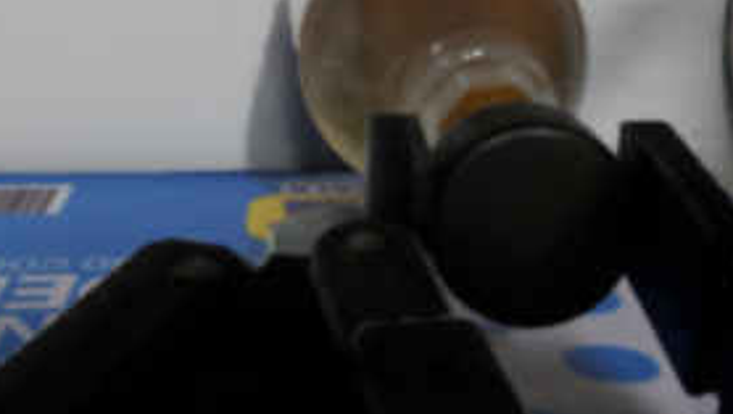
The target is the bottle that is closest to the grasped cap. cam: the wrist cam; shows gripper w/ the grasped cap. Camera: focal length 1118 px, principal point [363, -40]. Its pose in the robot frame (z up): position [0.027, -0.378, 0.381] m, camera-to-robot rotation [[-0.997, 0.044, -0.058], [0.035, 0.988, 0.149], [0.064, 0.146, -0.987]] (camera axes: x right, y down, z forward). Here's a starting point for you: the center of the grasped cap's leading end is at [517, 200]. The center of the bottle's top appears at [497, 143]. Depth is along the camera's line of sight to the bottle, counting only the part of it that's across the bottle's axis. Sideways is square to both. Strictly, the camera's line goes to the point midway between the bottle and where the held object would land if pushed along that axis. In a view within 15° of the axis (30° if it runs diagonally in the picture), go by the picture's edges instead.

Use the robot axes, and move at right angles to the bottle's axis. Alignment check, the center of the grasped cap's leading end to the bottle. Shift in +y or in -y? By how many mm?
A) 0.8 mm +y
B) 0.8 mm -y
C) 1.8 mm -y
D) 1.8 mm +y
D

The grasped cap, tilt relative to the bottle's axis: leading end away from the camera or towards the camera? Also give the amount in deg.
5° away

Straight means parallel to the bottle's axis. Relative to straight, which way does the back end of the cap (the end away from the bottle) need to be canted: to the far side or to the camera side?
Far side

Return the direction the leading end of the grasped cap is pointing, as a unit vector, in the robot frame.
[-0.02, 0.08, -1.00]

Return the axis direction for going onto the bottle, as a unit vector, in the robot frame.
[0.00, 0.00, -1.00]

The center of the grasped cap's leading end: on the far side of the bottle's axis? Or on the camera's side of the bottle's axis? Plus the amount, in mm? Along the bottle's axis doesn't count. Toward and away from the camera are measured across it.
3.0 mm to the camera's side

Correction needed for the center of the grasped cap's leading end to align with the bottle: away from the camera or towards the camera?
away

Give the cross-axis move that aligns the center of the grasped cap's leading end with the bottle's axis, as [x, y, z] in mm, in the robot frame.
[-2.9, 1.8, 0.0]
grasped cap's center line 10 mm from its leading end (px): [530, 220]
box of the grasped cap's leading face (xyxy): [415, 99, 618, 299]
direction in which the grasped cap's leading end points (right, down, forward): [-0.04, -0.07, 1.00]
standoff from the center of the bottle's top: 32.1 mm
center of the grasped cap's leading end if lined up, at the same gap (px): [536, 211]
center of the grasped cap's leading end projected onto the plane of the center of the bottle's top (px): [480, 134]
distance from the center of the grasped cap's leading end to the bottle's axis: 3.4 mm
